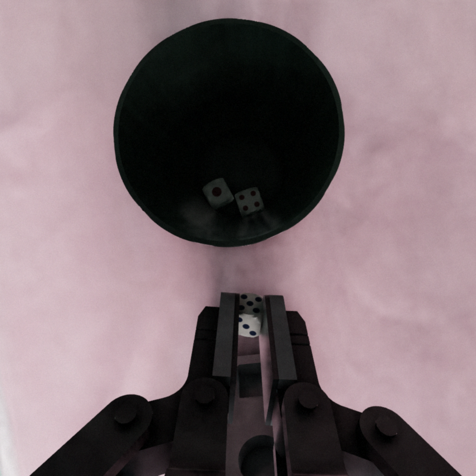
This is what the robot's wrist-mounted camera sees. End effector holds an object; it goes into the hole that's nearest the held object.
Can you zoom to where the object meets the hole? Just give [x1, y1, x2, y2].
[190, 270, 340, 420]
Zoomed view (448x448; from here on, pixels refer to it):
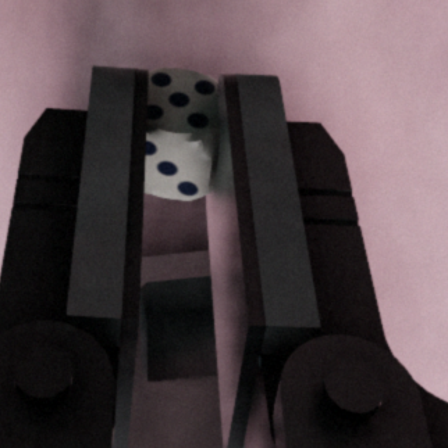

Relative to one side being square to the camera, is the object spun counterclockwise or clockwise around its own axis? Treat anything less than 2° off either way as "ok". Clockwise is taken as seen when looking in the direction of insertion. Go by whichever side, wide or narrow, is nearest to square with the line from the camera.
Clockwise

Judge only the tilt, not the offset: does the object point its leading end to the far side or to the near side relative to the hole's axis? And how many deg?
Far side, 5.4°

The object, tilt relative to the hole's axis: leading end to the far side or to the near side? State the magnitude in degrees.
Far side, 5.4°

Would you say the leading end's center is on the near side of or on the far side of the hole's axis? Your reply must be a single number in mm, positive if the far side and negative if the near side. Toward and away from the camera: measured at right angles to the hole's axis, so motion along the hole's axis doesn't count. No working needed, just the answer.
-1.8

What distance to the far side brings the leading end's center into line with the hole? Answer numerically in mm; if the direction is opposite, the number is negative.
1.8

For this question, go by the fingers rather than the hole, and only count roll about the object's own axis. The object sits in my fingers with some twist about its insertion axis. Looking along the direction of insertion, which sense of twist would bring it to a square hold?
Counterclockwise

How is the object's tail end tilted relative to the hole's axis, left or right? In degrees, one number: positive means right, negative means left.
10.7

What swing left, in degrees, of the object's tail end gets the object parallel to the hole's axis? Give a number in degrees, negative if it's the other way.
10.7

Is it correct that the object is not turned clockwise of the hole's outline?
No

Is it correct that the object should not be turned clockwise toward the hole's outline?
Yes
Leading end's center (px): (171, 165)
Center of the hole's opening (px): (199, 324)
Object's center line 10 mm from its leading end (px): (178, 109)
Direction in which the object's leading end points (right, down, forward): [-0.06, 0.82, 0.57]
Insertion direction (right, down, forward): [0.14, 0.85, 0.50]

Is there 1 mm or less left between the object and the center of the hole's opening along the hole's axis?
No
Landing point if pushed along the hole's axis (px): (200, 335)
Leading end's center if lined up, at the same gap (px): (171, 155)
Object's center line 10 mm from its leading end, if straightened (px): (161, 105)
